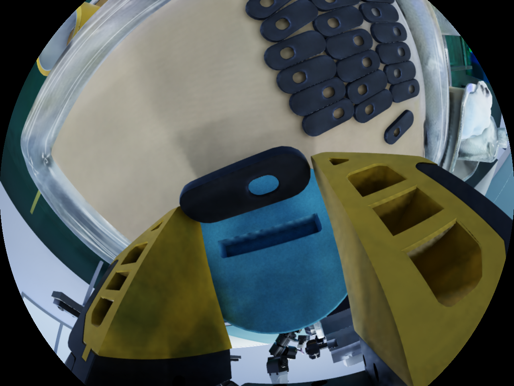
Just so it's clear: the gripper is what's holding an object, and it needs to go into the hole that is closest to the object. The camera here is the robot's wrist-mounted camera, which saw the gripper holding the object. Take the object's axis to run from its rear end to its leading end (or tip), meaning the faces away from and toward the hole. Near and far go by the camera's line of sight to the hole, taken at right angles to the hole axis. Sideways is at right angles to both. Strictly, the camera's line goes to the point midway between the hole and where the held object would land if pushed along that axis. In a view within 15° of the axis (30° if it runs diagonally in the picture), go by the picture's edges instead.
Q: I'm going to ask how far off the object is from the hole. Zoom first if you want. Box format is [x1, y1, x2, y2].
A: [160, 90, 380, 310]
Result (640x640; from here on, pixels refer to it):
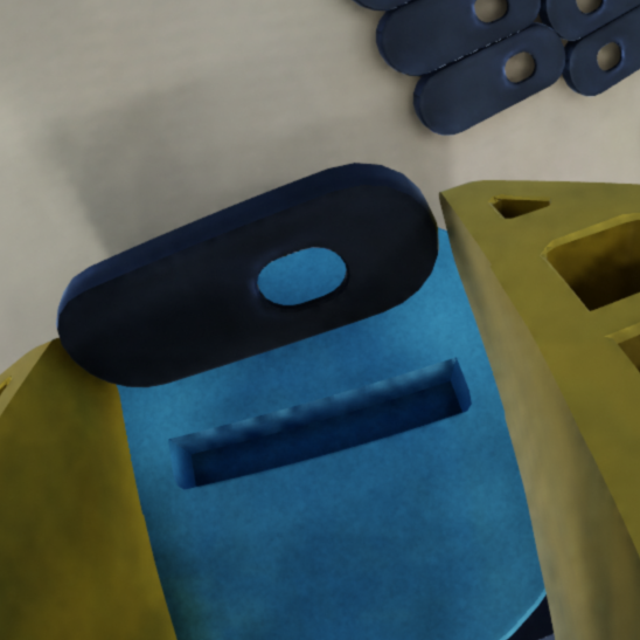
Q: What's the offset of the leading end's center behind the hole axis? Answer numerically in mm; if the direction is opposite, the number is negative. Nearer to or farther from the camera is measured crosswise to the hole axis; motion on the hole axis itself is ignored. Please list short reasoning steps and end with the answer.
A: Leading end at (268, 343), hole at (317, 428)
Gap along the axis ≈ 27.6 mm
Pushed straight in, it lands at (303, 408)
Its miss has a component of 23.6 px away from the viewer
Scale that way ≈ 5.25 px/mm
Offset = 23.6 / 5.25 = 4.5 mm
Answer: 4.5
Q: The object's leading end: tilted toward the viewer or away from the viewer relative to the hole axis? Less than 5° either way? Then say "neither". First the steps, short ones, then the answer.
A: If it were straight, the object would be seen about 29° from end-on
It's seen about 46° from end-on
Its rear end leans 46 - 29 = 17° away from the viewer, so its leading end points toward the viewer
Answer: Toward
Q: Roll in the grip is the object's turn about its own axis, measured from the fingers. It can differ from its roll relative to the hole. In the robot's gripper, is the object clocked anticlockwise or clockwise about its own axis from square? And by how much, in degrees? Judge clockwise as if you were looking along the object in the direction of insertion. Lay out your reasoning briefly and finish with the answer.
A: Across its leading end, its midline runs from (139, 385) to (416, 292)
Square in the fingers, that would run from (140, 382) to (417, 295)
So it's rolled about 1° anticlockwise
Answer: Anticlockwise, 1°
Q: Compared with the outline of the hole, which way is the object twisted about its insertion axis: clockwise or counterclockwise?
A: It's twisted clockwise.
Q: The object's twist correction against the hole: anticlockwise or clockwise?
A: The twist correction is anticlockwise.
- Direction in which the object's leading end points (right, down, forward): [0.37, 0.67, 0.65]
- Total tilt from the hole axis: 18°
